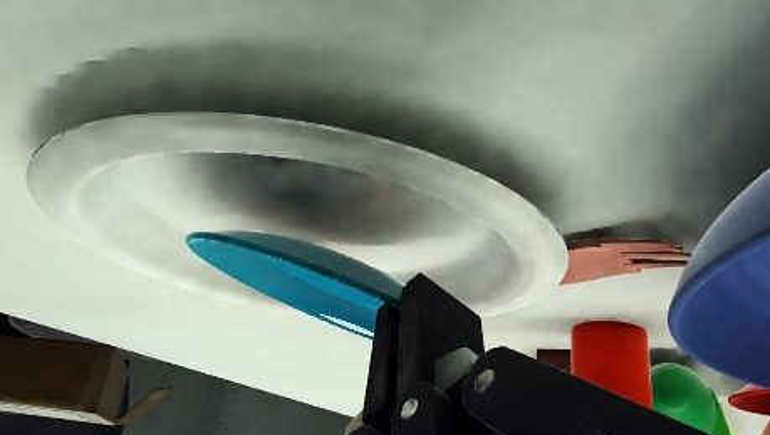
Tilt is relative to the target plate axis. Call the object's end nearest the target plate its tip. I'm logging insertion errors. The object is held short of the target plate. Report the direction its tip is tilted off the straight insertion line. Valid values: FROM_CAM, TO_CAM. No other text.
TO_CAM
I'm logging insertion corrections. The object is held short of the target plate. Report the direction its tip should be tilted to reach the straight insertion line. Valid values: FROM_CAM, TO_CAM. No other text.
FROM_CAM
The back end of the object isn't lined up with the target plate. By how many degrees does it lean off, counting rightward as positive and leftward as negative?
-14°
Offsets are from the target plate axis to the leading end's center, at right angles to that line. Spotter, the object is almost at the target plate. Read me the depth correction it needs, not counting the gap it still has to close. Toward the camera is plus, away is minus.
-18 mm
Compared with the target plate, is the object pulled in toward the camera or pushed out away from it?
Pulled in
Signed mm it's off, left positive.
-16 mm
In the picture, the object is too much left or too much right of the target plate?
Too much right
